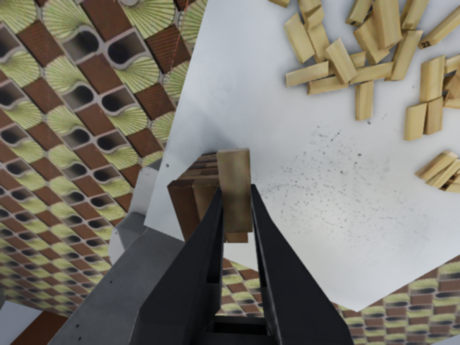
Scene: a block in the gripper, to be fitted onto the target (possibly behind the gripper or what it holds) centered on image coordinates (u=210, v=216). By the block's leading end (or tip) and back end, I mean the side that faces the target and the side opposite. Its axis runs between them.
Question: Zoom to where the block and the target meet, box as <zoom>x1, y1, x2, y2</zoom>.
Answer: <zoom>130, 40, 380, 290</zoom>
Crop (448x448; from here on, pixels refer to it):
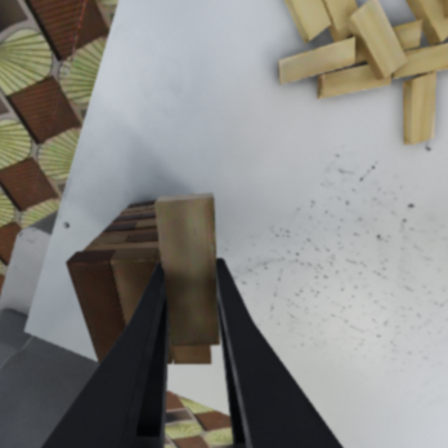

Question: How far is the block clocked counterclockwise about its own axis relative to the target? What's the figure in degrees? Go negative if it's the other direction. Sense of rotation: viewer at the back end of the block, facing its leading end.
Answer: -1

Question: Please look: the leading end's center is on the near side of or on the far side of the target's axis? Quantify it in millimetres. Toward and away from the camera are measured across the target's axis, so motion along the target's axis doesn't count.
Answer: Near side, 38.3 mm

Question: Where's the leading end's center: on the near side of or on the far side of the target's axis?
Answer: Near side

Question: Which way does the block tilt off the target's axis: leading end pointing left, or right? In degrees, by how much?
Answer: Right, 1°

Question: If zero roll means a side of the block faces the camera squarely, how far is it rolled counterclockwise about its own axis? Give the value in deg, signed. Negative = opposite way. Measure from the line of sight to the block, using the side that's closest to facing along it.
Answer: +7

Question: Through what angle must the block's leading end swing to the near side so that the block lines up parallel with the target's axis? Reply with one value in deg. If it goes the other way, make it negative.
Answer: +4
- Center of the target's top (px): [143, 316]
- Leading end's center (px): [191, 267]
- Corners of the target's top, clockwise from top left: [108, 259], [154, 256], [172, 364], [135, 365]
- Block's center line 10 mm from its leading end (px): [190, 277]
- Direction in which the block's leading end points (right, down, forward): [0.07, -0.33, 0.94]
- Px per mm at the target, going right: 1.9
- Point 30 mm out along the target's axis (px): [130, 364]
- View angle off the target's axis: 42°
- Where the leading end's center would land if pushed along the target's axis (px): [191, 261]
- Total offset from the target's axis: 42.6 mm
